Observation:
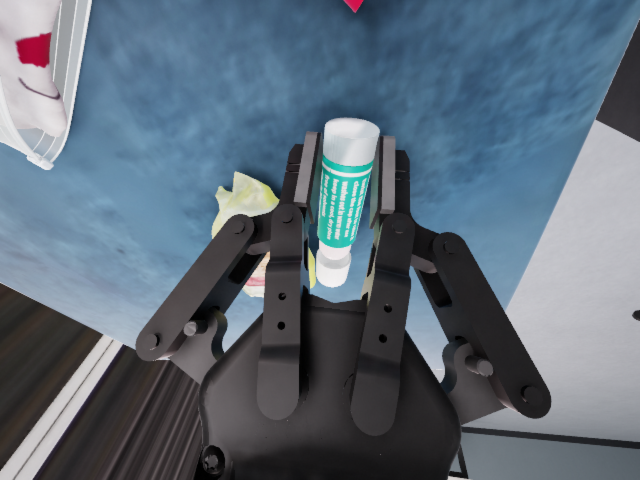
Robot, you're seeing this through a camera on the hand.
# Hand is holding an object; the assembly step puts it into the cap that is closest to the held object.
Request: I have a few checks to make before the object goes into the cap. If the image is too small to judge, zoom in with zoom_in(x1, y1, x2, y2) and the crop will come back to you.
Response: zoom_in(270, 120, 450, 300)
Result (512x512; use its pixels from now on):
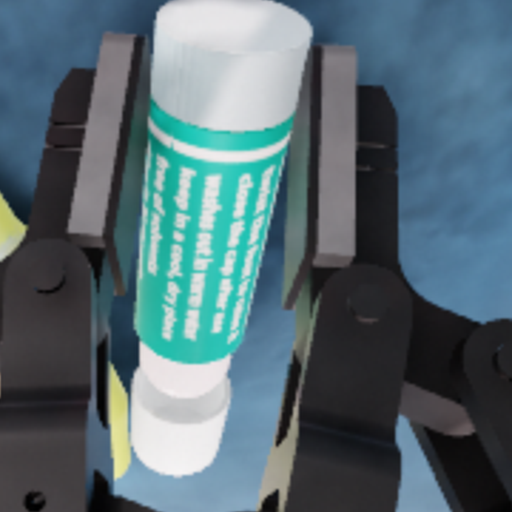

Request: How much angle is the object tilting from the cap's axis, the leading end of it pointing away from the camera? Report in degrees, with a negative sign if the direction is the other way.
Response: 0

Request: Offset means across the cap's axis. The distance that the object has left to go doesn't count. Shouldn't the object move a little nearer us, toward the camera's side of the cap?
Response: No

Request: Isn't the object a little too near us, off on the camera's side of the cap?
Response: Yes

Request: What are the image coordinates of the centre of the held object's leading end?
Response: (182, 369)

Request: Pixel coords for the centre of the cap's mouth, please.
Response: (182, 385)

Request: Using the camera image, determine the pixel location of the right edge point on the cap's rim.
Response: (224, 391)

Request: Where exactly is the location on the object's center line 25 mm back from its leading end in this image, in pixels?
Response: (193, 297)

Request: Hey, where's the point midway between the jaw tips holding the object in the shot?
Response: (221, 110)

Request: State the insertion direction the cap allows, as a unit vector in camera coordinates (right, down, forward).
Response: [-0.04, 0.70, 0.71]

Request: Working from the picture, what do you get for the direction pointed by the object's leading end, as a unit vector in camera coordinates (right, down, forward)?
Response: [-0.06, 0.70, 0.72]

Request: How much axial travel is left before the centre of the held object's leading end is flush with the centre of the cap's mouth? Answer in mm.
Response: 8.2 mm

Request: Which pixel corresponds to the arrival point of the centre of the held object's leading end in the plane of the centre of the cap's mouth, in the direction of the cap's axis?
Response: (179, 390)

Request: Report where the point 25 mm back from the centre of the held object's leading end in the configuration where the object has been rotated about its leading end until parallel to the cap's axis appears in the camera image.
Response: (192, 296)
